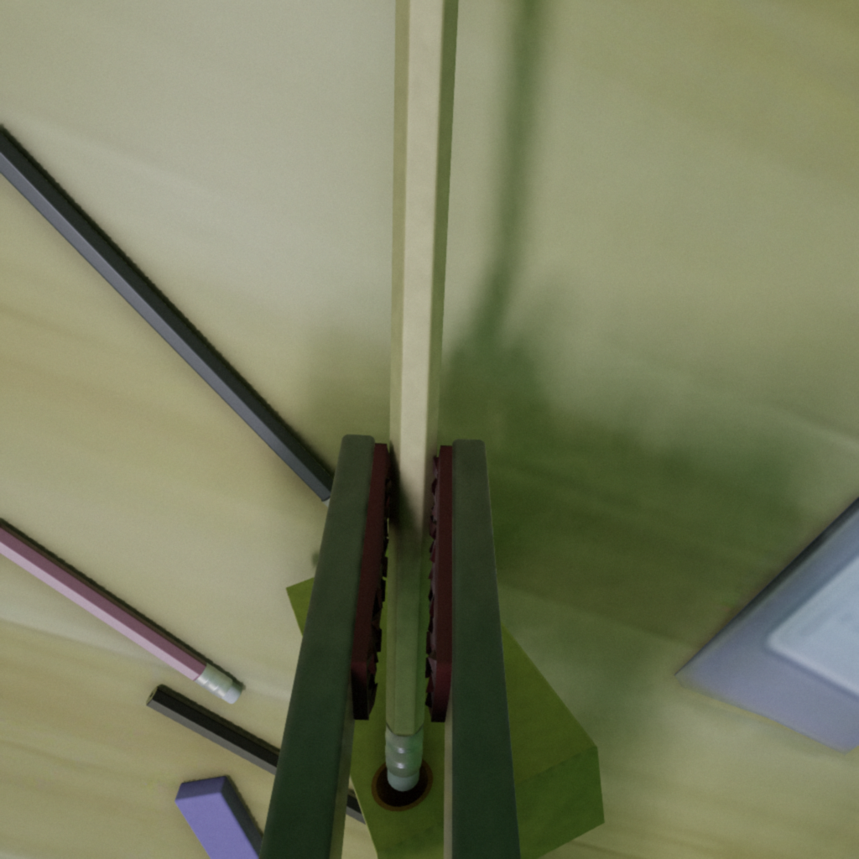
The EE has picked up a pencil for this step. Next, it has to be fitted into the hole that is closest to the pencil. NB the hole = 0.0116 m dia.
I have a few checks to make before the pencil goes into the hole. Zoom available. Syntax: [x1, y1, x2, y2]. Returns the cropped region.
[340, 700, 490, 850]
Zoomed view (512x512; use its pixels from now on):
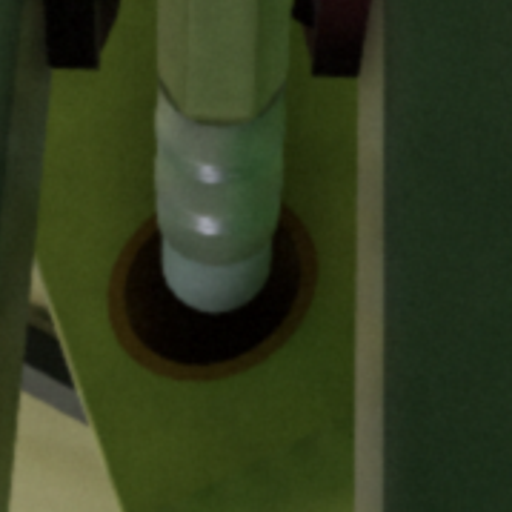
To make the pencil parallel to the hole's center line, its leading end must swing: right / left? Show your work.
Leading end at (216, 269)
20 mm back along its center line: (222, 49)
If it were straight, that would be at (154, 53)
The difference has a component of 66.6 px right
At about 16.61 px/mm, that's 66.6 / 16.61 = 4.0 mm
Its tail end leans asin(4.0 / 20) = 12° that way, so its leading end points left
Answer: right
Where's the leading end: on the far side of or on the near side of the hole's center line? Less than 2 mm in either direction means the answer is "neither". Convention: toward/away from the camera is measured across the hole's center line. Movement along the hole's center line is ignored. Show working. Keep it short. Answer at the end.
Leading end at (216, 269), hole at (212, 281)
Gap along the axis ≈ 0.7 mm
Pushed straight in, it lands at (218, 277)
Its miss has a component of 1.3 px to the far side
Scale that way ≈ 13.3 px/mm
Offset = 1.3 / 13.3 = 0.1 mm
Answer: neither
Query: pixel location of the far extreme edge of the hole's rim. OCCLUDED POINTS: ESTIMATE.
(191, 208)
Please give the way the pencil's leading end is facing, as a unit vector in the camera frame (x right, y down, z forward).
[-0.04, 0.89, 0.45]
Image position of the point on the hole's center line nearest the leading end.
(210, 273)
